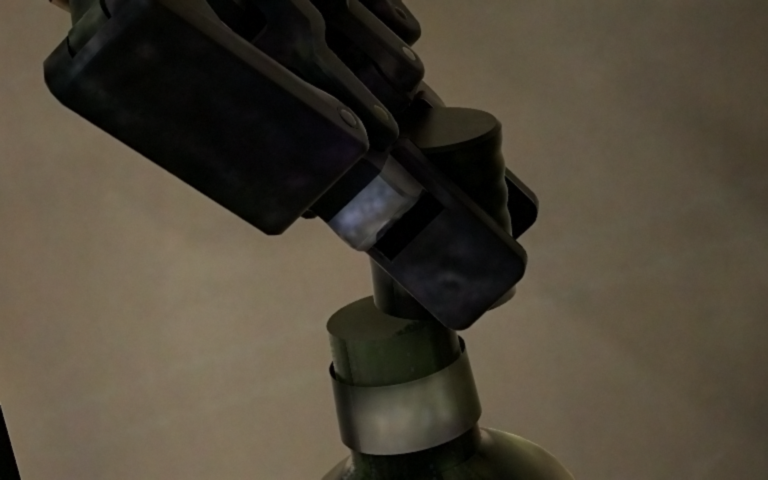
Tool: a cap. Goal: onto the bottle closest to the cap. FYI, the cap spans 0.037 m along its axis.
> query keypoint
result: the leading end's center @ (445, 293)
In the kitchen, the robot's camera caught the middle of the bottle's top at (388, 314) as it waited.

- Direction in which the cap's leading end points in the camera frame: [0.11, 0.94, 0.33]
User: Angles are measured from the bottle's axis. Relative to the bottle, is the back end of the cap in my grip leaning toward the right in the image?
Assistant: Yes
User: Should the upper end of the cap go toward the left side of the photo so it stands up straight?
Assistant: Yes
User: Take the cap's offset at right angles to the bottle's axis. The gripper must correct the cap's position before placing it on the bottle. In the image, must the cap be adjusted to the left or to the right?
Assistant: To the left
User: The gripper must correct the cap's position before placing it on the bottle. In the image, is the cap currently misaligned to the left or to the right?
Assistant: To the right
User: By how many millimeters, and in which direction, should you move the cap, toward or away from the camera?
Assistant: 7.5 mm away from the camera
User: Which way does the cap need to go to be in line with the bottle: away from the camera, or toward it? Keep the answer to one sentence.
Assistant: It needs to go away from the camera.
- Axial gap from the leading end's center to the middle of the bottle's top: 4.8 mm
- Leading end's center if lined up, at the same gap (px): (383, 294)
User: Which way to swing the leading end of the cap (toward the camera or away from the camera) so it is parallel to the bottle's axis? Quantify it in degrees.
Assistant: Away, 0.4 degrees
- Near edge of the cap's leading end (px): (451, 319)
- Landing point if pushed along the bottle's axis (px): (449, 314)
